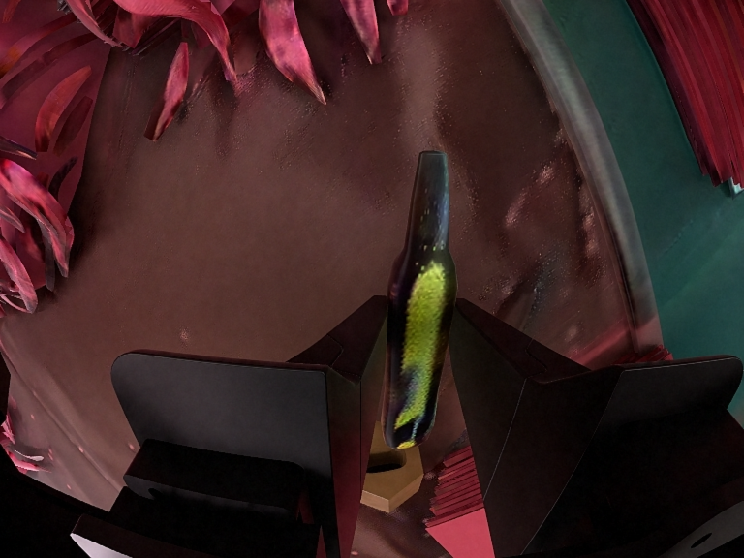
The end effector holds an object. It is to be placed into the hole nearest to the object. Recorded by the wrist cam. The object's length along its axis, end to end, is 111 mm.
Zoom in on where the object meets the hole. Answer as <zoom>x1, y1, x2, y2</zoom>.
<zoom>320, 300, 560, 540</zoom>
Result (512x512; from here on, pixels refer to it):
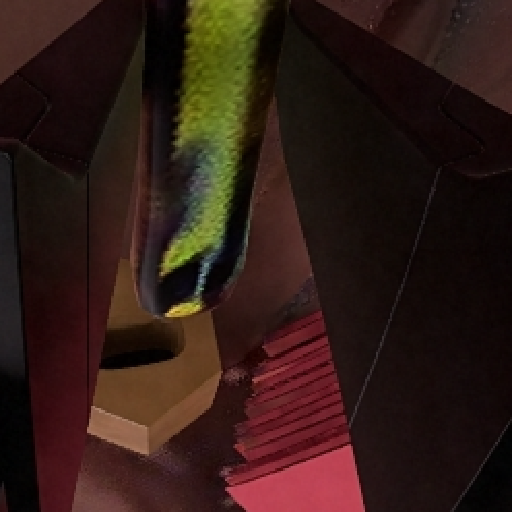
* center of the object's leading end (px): [181, 306]
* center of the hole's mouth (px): [133, 339]
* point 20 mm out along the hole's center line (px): [132, 309]
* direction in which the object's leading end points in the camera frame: [-0.01, 0.84, 0.54]
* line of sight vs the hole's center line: 16.7°
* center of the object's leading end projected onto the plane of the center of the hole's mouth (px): [178, 332]
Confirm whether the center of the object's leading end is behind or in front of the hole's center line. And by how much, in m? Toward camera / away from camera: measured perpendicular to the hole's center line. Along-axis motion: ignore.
behind, 0.002 m
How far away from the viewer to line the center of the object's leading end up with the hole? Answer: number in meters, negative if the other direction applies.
-0.002
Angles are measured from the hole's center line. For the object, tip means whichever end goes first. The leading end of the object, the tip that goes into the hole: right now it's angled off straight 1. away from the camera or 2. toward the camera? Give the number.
2
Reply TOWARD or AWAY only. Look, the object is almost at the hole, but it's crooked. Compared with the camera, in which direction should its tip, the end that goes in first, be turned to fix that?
AWAY
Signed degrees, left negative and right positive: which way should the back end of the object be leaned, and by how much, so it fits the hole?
-2.1°
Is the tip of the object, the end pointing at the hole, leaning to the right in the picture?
No
